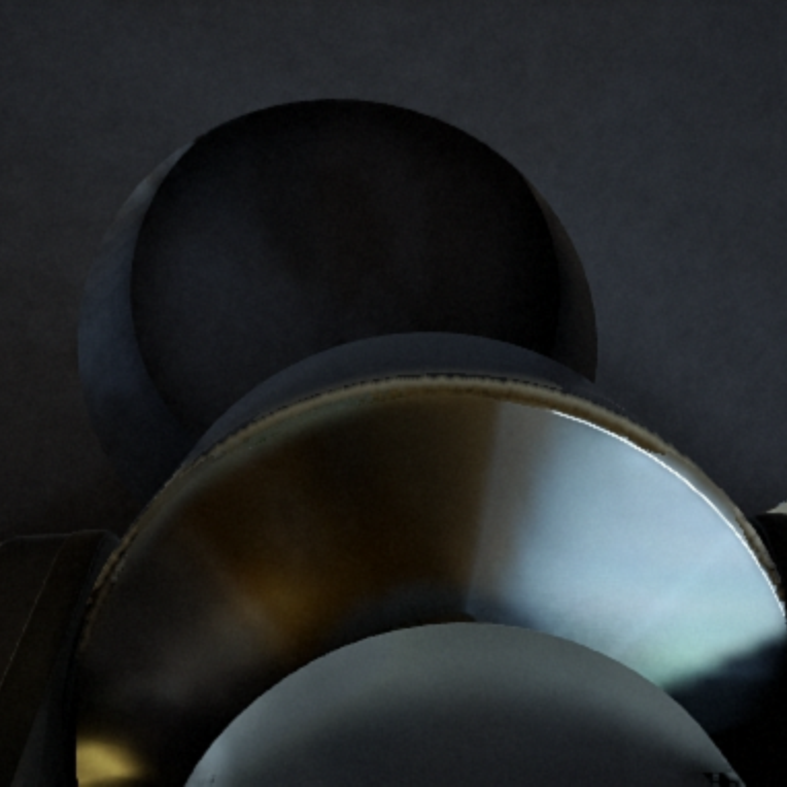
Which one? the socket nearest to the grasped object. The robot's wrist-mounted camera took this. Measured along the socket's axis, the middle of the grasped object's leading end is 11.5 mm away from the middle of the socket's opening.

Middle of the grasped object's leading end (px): (424, 605)
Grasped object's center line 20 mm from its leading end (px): (446, 764)
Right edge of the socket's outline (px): (597, 365)
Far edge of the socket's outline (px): (343, 593)
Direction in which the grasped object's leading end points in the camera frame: [-0.04, -0.16, 0.99]
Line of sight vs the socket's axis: 18°
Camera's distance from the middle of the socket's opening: 7.4 cm
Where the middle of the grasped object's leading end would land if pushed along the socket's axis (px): (418, 524)

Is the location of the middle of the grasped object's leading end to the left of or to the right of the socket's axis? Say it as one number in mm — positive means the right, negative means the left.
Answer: 6

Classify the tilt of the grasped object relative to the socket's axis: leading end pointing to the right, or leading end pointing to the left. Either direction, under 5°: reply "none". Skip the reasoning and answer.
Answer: none

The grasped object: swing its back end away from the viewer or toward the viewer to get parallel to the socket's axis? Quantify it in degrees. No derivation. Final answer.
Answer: Away, 10°

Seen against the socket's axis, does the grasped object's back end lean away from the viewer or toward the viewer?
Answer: Toward

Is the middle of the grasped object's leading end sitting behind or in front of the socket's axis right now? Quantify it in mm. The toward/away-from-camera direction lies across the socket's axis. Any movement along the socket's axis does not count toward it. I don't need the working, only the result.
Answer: Behind, 13 mm

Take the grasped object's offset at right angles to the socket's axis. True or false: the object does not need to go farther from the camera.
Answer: True
